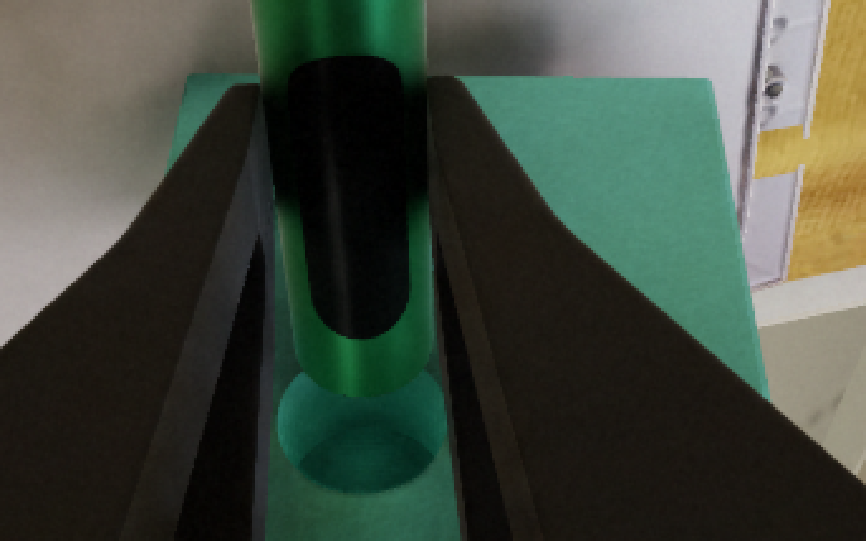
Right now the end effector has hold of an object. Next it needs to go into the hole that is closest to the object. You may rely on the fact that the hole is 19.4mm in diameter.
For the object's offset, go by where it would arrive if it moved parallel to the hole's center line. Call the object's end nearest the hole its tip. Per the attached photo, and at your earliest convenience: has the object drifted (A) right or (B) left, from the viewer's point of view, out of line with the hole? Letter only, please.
A
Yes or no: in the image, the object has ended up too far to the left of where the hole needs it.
No
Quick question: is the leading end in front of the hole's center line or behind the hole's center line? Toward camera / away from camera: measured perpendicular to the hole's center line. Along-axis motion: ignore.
behind
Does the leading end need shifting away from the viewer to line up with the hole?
no
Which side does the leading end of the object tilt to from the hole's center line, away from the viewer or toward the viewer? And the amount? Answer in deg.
0°
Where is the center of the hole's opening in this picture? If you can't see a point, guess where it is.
(362, 418)
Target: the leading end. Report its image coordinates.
(364, 344)
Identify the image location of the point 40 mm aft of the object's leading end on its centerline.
(344, 85)
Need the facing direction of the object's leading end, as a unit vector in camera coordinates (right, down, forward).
[0.05, 0.73, 0.68]
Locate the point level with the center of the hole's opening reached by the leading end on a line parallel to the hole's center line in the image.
(365, 357)
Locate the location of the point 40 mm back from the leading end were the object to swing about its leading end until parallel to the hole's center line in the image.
(346, 86)
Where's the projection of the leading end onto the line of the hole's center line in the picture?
(361, 405)
